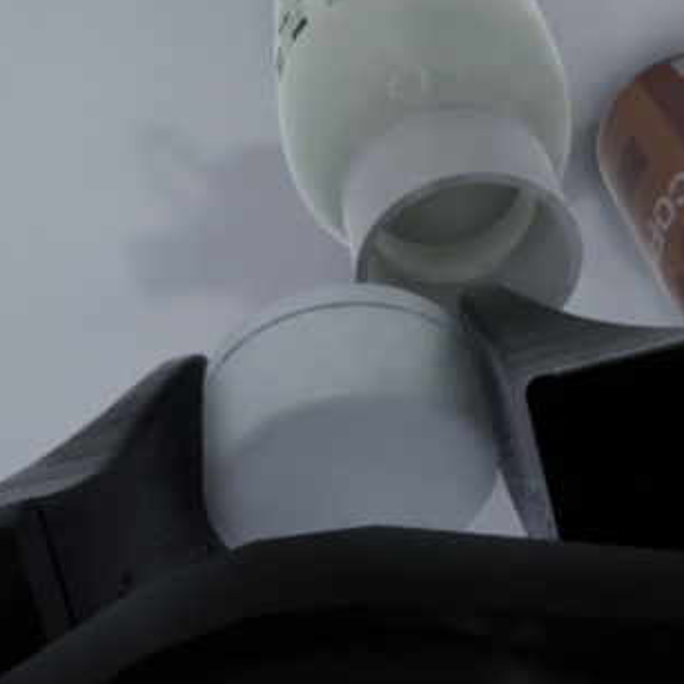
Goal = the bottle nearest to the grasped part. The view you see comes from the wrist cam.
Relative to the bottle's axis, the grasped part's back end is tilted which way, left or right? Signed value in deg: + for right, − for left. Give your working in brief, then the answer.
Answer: Leading end at (340, 385)
10 mm back along its center line: (347, 444)
If it were straight, that would be at (346, 441)
The difference has a component of 1.1 px right
At about 7.47 px/mm, that's 1.1 / 7.47 = 0.1 mm
Its back end leans asin(0.1 / 10) = 1° that way, so its leading end points left
So: 1
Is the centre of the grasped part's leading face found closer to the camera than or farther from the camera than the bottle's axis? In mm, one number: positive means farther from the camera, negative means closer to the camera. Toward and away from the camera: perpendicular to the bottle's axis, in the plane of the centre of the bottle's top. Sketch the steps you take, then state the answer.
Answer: Leading end at (340, 385), bottle at (469, 269)
Gap along the axis ≈ 7.0 mm
Pushed straight on, it lands at (336, 350)
Its miss has a component of 54.6 px farther from the camera
Scale that way ≈ 5.26 px/mm
Offset = 54.6 / 5.26 = 10.4 mm
So: 10.4
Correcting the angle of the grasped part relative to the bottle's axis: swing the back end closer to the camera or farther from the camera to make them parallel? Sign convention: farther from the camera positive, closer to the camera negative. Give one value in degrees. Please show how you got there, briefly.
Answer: Leading end at (340, 385)
10 mm back along its center line: (347, 444)
If it were straight, that would be at (346, 441)
The difference has a component of 3.4 px farther from the camera
At about 5.36 px/mm, that's 3.4 / 5.36 = 0.6 mm
Its back end leans asin(0.6 / 10) = 3° that way, so its leading end points closer to the camera
So: -3
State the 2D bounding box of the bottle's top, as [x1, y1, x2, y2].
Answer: [355, 171, 583, 357]
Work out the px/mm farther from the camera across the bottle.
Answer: 5.4
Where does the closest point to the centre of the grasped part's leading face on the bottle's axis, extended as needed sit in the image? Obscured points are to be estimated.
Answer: (479, 301)
